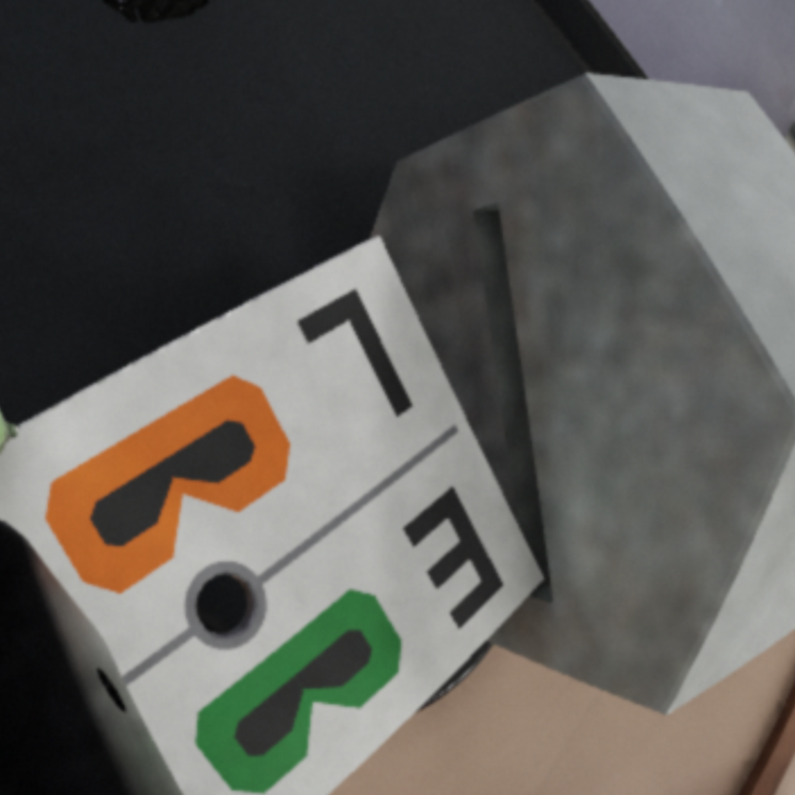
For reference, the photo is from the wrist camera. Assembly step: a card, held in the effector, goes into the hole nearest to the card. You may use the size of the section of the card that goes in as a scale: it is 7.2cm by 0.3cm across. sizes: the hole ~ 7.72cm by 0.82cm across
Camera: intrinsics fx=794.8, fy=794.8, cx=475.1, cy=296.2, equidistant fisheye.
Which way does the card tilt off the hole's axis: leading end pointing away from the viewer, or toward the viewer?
Away

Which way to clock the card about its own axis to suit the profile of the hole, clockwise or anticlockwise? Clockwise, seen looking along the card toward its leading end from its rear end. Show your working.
Across its leading end, its midline runs from (376, 238) to (539, 576)
Matched to the hole, that would run from (383, 236) to (531, 576)
So it's rolled about 3° anticlockwise
Answer: Clockwise

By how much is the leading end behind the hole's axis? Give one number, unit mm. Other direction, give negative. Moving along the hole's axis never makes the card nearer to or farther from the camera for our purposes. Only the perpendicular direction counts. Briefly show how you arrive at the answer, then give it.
Leading end at (462, 419), hole at (514, 409)
Gap along the axis ≈ 11.9 mm
Pushed straight in, it lands at (514, 407)
Its miss has a component of 1.0 px toward the viewer
Scale that way ≈ 3.1 px/mm
Offset = 1.0 / 3.1 = 0.3 mm
Answer: -0.3

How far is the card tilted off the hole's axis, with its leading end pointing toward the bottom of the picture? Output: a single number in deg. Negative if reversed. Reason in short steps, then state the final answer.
Leading end at (462, 419)
50 mm back along its center line: (247, 585)
If it were straight, that would be at (189, 478)
The difference has a component of 113.9 px toward the bottom of the picture
At about 6.68 px/mm, that's 113.9 / 6.68 = 17.1 mm
Its rear end leans asin(17.1 / 50) = 20° that way, so its leading end points toward the top of the picture
Answer: -20
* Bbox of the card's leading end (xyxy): [371, 236, 544, 577]
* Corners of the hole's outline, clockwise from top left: (473, 209), (498, 202), (553, 604), (527, 595)
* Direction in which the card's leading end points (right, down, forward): [0.61, -0.40, 0.68]
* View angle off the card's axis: 53 degrees
